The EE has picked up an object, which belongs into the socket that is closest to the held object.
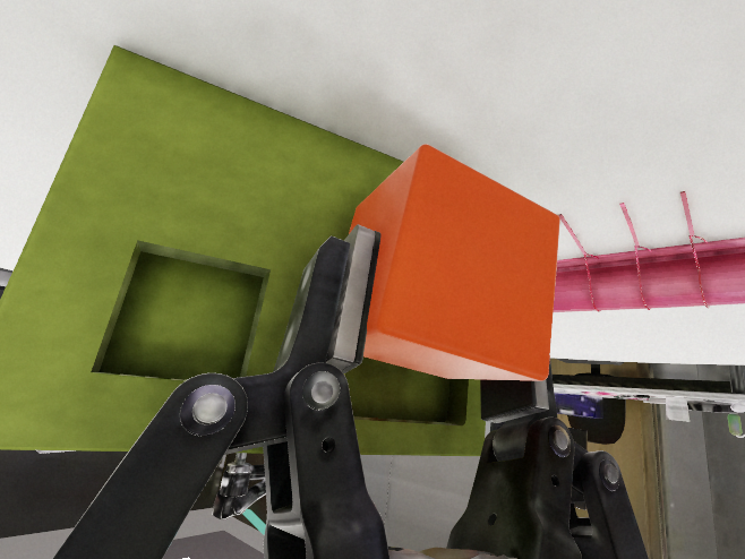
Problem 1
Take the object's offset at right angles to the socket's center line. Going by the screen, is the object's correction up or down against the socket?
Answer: The correction is down on the screen.

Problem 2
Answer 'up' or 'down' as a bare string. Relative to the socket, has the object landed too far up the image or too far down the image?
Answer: up

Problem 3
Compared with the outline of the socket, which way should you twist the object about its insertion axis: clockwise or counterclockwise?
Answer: Twist it counterclockwise.

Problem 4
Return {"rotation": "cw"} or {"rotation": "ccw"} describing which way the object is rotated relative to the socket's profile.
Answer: {"rotation": "cw"}

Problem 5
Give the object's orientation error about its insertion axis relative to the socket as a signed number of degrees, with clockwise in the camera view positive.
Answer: 6°

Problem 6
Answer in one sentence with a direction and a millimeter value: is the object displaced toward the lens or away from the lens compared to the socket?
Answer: It is displaced 6 mm toward the lens.

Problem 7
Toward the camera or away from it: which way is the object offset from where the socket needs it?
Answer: Toward
